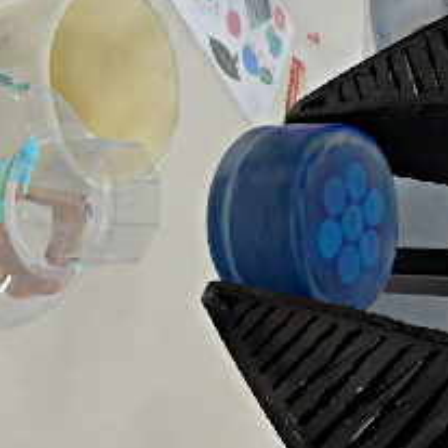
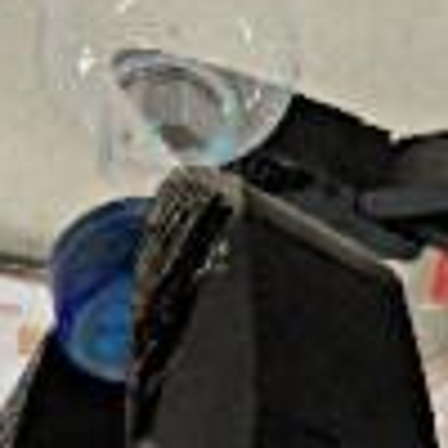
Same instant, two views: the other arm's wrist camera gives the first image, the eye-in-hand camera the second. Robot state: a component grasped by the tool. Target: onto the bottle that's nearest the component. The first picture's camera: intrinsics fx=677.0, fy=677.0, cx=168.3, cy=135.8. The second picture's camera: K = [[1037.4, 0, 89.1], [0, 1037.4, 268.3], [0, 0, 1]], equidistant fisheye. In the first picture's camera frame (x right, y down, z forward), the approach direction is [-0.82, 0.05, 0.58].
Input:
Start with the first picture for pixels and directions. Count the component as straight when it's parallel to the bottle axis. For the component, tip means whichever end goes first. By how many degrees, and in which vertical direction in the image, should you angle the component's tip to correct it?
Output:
2° down
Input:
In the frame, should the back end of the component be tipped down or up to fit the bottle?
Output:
up
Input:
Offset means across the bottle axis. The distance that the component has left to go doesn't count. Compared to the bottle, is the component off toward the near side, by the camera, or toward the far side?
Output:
Toward the far side, 3.2 mm.
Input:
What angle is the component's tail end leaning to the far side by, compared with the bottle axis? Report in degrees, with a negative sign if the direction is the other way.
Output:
-12
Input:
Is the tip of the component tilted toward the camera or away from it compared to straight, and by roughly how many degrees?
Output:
Away from the camera, 12°
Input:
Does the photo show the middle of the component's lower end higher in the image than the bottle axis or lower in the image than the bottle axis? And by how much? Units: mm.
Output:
Lower, 2.4 mm
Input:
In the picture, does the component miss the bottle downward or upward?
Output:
It misses downward in the picture.
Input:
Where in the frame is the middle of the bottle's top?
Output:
x=124, y=202
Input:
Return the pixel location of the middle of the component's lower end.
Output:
x=268, y=216
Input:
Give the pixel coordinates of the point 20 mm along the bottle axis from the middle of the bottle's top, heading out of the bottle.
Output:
x=213, y=202
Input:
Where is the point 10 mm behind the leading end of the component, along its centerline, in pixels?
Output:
x=317, y=220
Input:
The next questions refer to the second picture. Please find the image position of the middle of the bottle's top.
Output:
x=160, y=165
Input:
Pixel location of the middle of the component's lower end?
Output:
x=134, y=261
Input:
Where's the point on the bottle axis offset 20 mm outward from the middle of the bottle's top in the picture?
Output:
x=154, y=235
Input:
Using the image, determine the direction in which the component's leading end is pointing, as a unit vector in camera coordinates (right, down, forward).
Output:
[-0.11, -0.70, 0.71]
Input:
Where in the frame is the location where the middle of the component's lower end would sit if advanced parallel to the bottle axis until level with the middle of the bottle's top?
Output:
x=144, y=155
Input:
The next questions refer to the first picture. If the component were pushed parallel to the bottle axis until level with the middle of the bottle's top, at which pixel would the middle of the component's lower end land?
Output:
x=134, y=214
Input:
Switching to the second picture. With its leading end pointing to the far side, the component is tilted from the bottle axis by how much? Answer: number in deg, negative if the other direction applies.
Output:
3
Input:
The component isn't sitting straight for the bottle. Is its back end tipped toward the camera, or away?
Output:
Toward
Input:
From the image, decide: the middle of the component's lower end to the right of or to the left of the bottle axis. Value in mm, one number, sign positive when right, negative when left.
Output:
-3.3
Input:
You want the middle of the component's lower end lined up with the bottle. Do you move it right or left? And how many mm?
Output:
Right, 3.3 mm
